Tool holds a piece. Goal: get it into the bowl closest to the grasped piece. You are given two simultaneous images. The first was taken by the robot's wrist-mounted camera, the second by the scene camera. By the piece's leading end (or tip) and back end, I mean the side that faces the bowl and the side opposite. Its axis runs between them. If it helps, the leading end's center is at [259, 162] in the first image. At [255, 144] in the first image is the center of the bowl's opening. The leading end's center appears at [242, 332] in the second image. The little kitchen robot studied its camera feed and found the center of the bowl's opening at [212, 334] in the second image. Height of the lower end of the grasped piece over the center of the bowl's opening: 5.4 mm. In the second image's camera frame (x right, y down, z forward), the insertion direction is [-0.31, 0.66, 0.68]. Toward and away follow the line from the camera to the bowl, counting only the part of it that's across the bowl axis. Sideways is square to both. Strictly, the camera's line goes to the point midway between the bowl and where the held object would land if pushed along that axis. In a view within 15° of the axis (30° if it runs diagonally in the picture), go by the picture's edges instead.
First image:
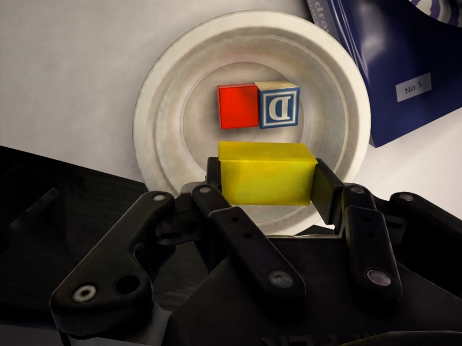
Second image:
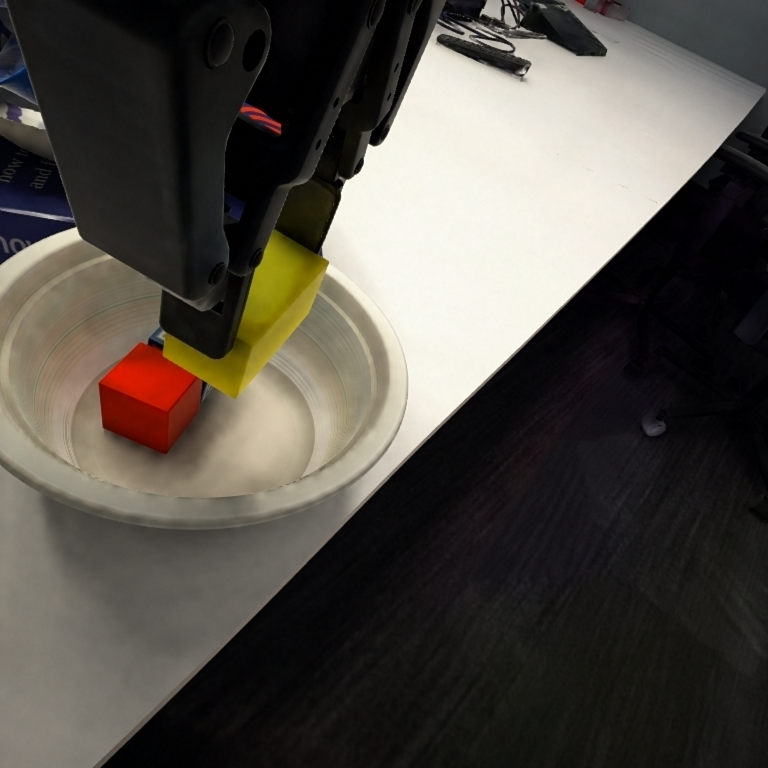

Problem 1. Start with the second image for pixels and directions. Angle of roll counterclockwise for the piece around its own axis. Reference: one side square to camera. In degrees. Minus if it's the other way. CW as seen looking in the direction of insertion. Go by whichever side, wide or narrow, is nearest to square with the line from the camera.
-21
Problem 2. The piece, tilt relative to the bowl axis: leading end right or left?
left
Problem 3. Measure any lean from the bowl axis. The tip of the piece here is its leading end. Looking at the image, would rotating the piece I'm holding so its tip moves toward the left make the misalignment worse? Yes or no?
Yes
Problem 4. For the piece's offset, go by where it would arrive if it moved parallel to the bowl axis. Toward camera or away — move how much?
2.2 mm away from the camera.
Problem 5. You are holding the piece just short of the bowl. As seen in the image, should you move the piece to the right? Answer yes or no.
No
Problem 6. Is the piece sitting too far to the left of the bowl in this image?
No
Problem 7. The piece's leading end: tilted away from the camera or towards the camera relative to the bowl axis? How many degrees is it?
6° away
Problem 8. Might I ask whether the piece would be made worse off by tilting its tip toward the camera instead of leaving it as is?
No
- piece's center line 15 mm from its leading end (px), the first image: [262, 173]
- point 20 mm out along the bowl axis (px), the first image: [261, 153]
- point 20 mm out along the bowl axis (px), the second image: [217, 293]
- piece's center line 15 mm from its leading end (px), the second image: [250, 305]
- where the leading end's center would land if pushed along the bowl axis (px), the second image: [240, 343]
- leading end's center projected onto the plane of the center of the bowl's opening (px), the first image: [258, 159]
